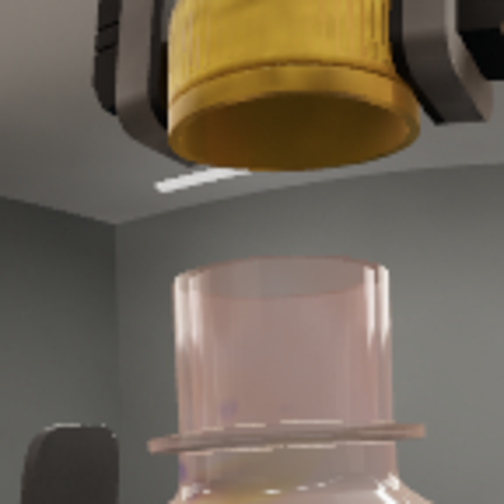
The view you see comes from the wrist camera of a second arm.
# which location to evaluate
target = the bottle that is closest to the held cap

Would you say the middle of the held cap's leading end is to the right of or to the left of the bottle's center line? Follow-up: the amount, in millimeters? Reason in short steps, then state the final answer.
Leading end at x=293, y=135, bottle at x=280, y=277
Gap along the axis ≈ 20.9 mm
Pushed straight on, it lands at x=296, y=283
Its miss has a component of 16.0 px to the right
Scale that way ≈ 8.43 px/mm
Offset = 16.0 / 8.43 = 1.9 mm
So: 1.9 mm right
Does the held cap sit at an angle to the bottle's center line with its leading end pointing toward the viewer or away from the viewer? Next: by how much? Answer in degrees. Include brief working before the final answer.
Leading end at x=293, y=135
20 mm back along its center line: x=291, y=9
If it were straight, that would be at x=292, y=10
The difference has a component of 0.5 px toward the viewer
At about 3.38 px/mm, that's 0.5 / 3.38 = 0.1 mm
Its tail end leans asin(0.1 / 20) = 0° that way
So: 0°
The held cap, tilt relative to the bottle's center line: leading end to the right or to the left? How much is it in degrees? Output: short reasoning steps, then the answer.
Leading end at x=293, y=135
20 mm back along its center line: x=291, y=9
If it were straight, that would be at x=292, y=10
The difference has a component of 1.2 px to the left
At about 8.06 px/mm, that's 1.2 / 8.06 = 0.1 mm
Its tail end leans asin(0.1 / 20) = 0° that way
So: 0°
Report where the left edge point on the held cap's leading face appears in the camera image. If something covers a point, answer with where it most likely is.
x=168, y=144
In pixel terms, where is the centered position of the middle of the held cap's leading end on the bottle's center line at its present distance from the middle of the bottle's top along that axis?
x=277, y=125
